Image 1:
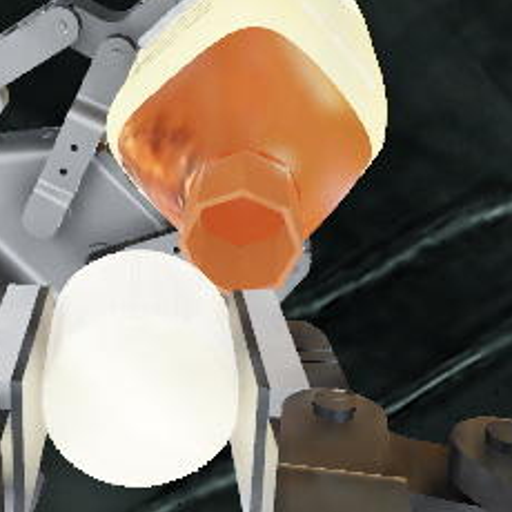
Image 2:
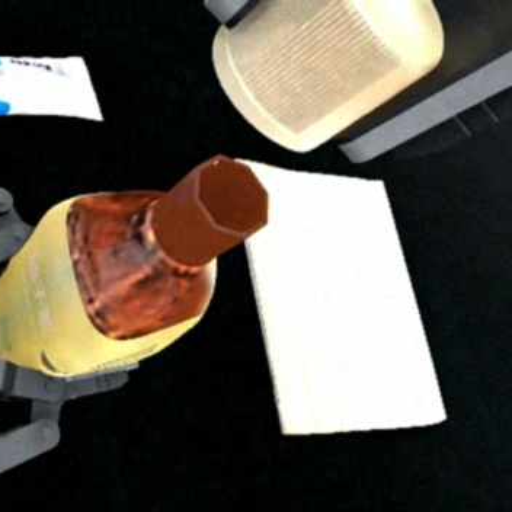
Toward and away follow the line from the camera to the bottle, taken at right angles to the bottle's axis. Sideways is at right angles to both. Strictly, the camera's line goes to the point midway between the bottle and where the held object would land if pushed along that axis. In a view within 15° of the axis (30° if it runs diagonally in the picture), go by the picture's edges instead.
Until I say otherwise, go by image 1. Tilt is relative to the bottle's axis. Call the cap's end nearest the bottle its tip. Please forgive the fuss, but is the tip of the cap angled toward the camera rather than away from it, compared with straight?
No
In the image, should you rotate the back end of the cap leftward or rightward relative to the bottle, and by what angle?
Leftward, 6°
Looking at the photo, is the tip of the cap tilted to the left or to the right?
To the left.
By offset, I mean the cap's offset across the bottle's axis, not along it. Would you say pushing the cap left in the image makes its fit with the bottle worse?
Yes
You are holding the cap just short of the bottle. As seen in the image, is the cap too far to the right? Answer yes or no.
No
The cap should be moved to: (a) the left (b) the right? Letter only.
b
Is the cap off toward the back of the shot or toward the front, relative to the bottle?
Toward the back
